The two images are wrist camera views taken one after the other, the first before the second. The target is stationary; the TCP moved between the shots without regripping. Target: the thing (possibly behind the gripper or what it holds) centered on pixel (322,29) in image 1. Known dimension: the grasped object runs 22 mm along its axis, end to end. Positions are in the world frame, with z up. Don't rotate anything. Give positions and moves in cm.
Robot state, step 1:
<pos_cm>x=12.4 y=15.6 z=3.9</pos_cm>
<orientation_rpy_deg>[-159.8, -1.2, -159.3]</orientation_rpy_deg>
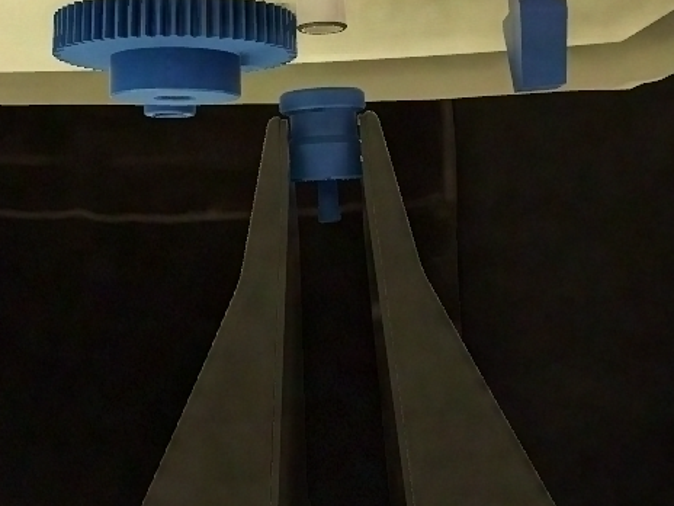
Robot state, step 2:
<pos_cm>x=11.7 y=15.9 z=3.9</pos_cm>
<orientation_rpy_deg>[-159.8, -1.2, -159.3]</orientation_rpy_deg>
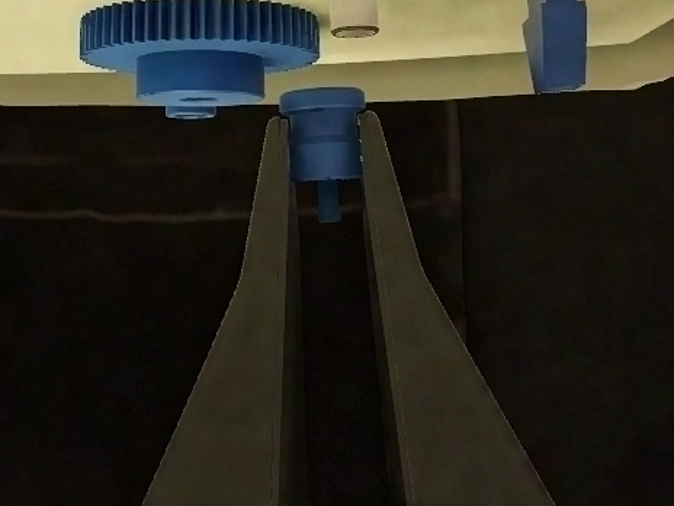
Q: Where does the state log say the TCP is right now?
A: x=11.7 y=15.9 z=3.9
